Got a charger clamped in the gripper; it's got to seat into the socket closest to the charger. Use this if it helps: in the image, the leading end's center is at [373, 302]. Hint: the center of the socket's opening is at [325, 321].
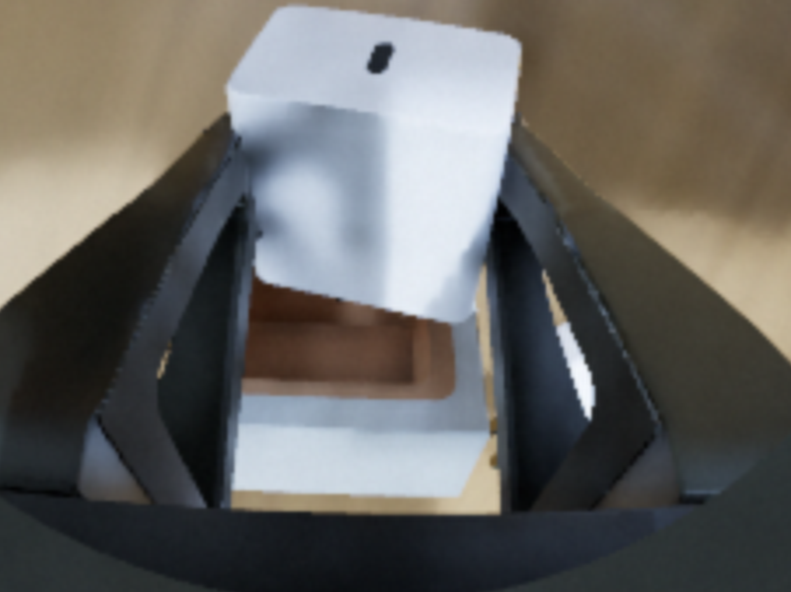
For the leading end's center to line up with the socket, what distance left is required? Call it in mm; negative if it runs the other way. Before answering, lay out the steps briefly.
Leading end at [373, 302], socket at [325, 321]
Gap along the axis ≈ 3.3 mm
Pushed straight in, it lands at [372, 311]
Its miss has a component of 46.0 px right
Scale that way ≈ 4.82 px/mm
Offset = 46.0 / 4.82 = 9.5 mm
=> +9.5
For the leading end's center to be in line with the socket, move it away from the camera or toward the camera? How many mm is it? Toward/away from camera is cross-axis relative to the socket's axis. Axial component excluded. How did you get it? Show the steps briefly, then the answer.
Leading end at [373, 302], socket at [325, 321]
Gap along the axis ≈ 3.3 mm
Pushed straight in, it lands at [372, 311]
Its miss has a component of 13.6 px away from the camera
Scale that way ≈ 3.91 px/mm
Offset = 13.6 / 3.91 = 3.5 mm
=> Toward, 3.5 mm
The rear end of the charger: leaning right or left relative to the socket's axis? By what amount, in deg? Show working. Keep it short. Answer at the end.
Leading end at [373, 302]
50 mm back along its center line: [379, 103]
If it were straight, that would be at [397, 105]
The difference has a component of 17.4 px left
At about 6.54 px/mm, that's 17.4 / 6.54 = 2.7 mm
Its rear end leans asin(2.7 / 50) = 3° that way, so its leading end points right
=> Left, 3°
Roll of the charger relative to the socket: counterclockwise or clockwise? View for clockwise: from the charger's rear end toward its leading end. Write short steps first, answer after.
Across its leading end, its midline runs from [340, 294] to [407, 309]
Matched to the socket, that would run from [338, 302] to [407, 302]
So it's rolled about 15° clockwise
=> Clockwise
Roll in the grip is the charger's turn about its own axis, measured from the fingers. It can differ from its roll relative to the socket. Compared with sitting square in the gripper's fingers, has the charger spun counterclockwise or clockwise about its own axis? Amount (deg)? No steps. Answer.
Clockwise, 15°
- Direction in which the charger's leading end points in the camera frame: [0.07, 0.58, 0.81]
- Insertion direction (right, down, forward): [0.02, 0.58, 0.82]
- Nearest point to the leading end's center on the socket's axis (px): [325, 311]
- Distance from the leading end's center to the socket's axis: 10.2 mm
